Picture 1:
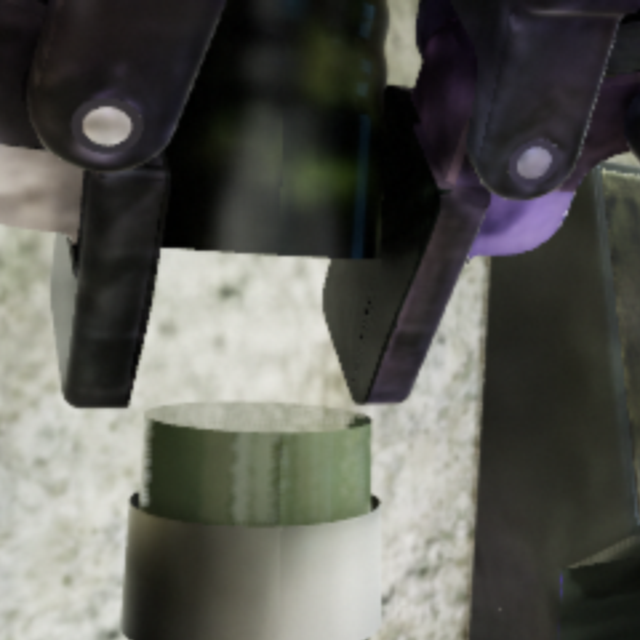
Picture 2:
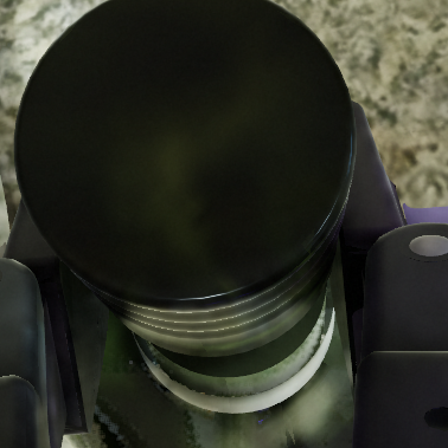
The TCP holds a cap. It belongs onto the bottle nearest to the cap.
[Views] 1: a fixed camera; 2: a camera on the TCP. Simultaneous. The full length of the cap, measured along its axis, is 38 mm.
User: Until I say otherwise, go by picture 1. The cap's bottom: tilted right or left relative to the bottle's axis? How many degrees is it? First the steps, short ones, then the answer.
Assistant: Bottom at (253, 250)
20 mm back along its center line: (258, 81)
If it were straight, that would be at (259, 82)
The difference has a component of 0.9 px left
At about 8.71 px/mm, that's 0.9 / 8.71 = 0.1 mm
Its rear end leans asin(0.1 / 20) = 0° that way
Answer: 0°
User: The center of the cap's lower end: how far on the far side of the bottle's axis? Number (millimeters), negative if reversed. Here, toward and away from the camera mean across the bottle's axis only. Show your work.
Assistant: Bottom at (253, 250), bottle at (260, 415)
Gap along the axis ≈ 20.1 mm
Pushed straight on, it lands at (249, 413)
Its miss has a component of 1.7 px farther from the camera
Scale that way ≈ 1.11 px/mm
Offset = 1.7 / 1.11 = 1.5 mm
Answer: 1.5
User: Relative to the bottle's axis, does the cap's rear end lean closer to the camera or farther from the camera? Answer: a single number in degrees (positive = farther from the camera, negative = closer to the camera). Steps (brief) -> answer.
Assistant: If it were straight, the cap would be seen about 90° from end-on
It's seen about 88° from end-on
Its rear end leans 90 - 88 = 2° closer to the camera, so its bottom points farther from the camera
Answer: -2
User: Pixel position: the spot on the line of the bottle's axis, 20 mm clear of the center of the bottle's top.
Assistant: (265, 252)
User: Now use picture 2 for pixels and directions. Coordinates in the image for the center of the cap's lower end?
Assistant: (208, 225)
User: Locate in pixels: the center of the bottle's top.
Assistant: (225, 273)
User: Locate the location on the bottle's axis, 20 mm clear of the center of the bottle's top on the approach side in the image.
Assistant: (218, 240)
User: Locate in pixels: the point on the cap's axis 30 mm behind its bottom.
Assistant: (188, 156)
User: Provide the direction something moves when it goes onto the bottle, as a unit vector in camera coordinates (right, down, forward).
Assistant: [0.11, 0.38, 0.92]
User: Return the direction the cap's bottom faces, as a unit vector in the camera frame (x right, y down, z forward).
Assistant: [0.12, 0.36, 0.93]
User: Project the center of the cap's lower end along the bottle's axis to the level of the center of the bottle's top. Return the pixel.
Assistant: (216, 261)
